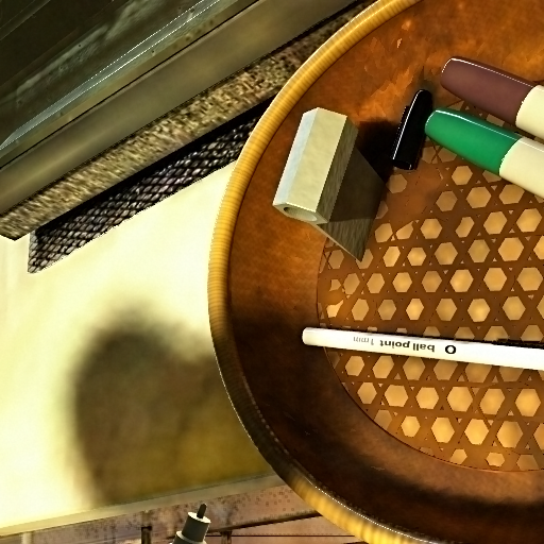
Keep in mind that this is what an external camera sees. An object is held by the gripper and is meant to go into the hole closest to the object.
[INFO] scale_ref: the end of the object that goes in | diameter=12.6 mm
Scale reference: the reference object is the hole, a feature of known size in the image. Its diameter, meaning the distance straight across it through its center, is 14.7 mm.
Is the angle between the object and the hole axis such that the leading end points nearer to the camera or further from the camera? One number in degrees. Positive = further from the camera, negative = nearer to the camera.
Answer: 0

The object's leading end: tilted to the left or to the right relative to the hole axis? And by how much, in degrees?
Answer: 3 deg right
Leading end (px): (204, 503)
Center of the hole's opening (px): (300, 214)
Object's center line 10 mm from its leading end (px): (194, 529)
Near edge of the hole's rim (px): (301, 209)
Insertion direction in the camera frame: [0.32, -0.94, 0.14]
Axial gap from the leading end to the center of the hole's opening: 120 mm
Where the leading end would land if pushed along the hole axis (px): (302, 212)
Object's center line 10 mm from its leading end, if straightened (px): (195, 529)
